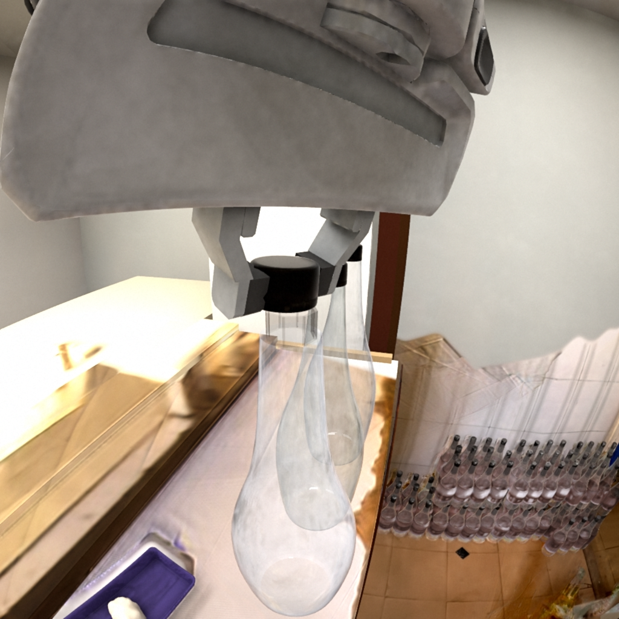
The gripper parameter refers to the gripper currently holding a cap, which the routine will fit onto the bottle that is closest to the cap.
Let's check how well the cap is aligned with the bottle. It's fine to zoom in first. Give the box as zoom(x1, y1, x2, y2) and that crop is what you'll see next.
zoom(230, 220, 350, 340)
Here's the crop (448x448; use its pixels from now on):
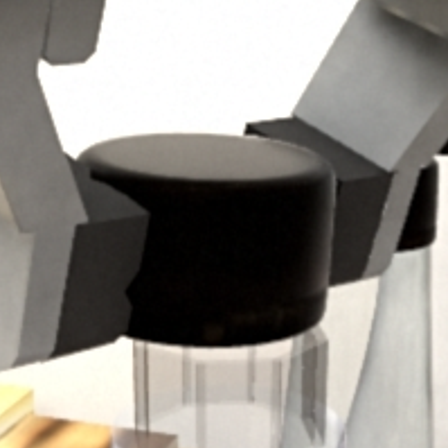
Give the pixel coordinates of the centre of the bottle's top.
[227, 330]
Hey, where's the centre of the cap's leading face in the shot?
[198, 302]
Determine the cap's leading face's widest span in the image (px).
255
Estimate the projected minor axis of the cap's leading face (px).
84
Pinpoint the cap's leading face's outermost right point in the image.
[325, 308]
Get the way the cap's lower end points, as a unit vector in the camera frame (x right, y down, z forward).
[-0.07, 0.94, 0.34]
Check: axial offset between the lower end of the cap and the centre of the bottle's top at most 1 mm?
No
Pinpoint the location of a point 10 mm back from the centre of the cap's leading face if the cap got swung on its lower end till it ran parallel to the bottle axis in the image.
[198, 219]
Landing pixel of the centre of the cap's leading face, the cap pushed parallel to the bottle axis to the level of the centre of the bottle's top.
[198, 340]
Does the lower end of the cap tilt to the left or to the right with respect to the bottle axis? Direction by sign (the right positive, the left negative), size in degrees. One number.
-2
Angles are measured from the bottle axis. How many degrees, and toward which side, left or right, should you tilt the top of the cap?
2 degrees, left
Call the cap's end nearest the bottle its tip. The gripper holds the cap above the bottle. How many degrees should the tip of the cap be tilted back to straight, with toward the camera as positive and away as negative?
+2°
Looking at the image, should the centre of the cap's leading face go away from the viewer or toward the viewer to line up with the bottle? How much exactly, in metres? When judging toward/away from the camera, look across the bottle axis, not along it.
0.0035 m away
